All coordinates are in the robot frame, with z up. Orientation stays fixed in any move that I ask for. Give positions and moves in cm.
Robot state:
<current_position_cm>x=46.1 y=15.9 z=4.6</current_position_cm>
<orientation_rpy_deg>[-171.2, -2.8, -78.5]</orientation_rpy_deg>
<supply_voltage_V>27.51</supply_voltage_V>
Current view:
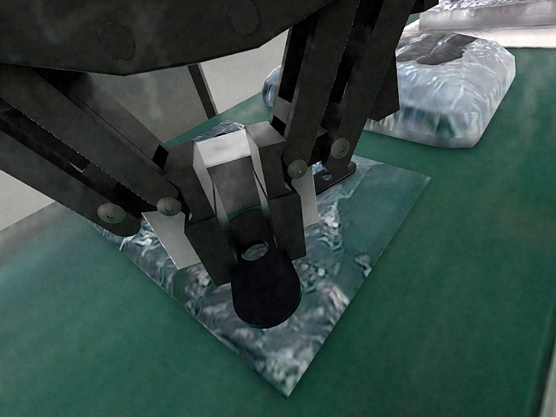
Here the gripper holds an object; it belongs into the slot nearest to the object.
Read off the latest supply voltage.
27.51 V

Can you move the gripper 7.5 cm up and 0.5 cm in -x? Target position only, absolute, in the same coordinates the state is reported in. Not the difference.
x=45.6 y=15.9 z=12.1
